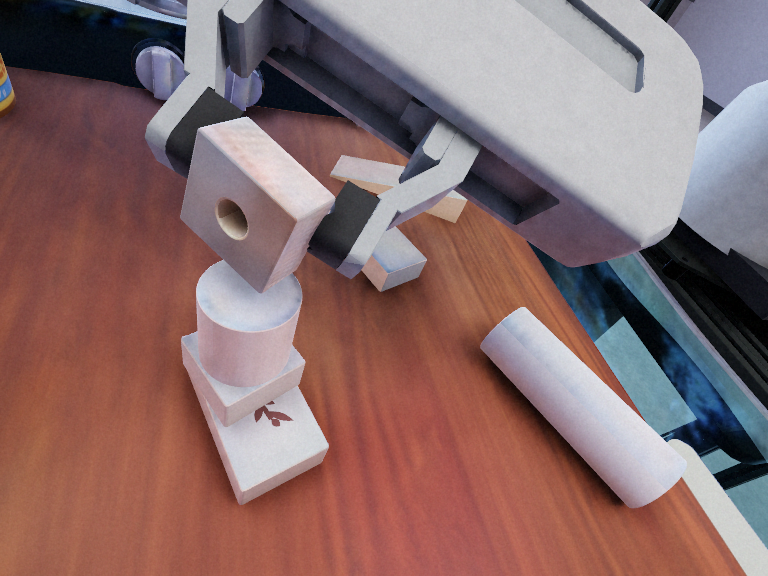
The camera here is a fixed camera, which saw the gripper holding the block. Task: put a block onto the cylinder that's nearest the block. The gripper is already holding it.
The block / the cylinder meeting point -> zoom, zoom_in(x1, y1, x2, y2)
zoom_in(90, 100, 410, 420)
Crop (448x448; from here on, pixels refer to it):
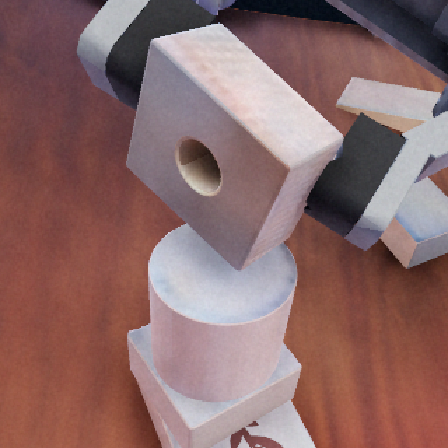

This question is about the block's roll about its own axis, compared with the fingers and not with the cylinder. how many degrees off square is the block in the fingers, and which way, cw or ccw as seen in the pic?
16.2° cw

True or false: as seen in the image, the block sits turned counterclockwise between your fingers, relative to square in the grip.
False

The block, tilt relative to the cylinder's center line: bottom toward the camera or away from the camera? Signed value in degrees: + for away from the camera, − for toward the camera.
5.9

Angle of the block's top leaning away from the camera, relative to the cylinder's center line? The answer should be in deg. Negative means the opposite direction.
-5.9

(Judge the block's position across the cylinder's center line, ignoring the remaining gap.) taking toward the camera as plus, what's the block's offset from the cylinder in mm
-4.8 mm

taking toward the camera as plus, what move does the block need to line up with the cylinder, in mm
+4.8 mm

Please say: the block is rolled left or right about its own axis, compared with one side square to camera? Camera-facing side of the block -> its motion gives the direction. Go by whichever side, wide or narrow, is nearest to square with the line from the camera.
left

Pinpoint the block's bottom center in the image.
[210, 203]

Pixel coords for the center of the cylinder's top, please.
[226, 266]

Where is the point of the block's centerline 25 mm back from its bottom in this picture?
[246, 107]

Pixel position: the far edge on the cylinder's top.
[229, 216]

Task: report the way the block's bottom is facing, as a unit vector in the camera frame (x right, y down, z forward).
[-0.47, 0.56, 0.68]

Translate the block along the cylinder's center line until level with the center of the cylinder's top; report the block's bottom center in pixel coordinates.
[207, 248]

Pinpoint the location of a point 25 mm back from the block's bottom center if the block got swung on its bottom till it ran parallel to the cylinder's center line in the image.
[217, 91]
